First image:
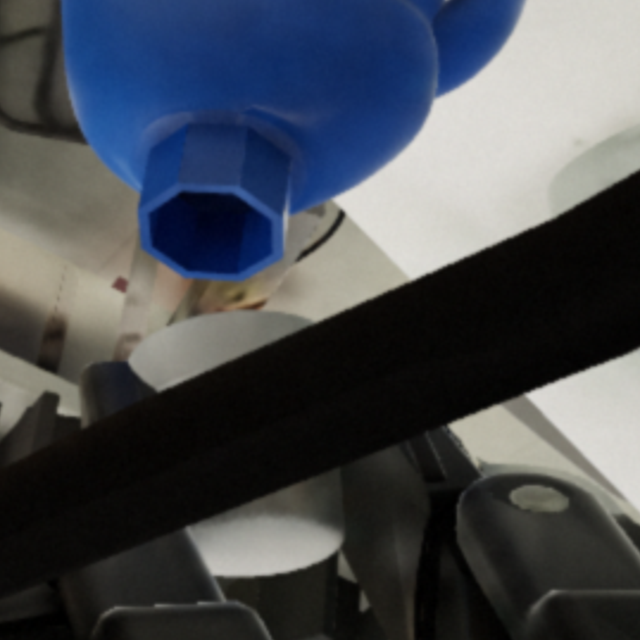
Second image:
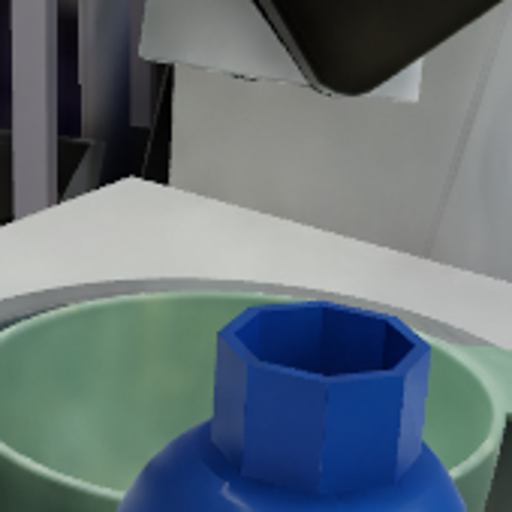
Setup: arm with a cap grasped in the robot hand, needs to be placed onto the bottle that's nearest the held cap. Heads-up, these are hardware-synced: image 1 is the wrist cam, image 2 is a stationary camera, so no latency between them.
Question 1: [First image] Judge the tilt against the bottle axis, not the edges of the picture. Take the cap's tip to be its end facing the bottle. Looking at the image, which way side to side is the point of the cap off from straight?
Left
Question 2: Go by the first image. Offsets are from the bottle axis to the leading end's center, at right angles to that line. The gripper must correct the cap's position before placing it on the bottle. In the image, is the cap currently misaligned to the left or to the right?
To the right
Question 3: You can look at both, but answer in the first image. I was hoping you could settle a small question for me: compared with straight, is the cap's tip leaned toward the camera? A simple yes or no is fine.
Yes
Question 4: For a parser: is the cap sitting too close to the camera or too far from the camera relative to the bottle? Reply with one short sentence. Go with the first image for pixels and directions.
It is too close to the camera.
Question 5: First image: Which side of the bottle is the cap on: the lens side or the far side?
the lens side
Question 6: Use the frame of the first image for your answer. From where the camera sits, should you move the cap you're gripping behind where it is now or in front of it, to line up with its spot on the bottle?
Behind
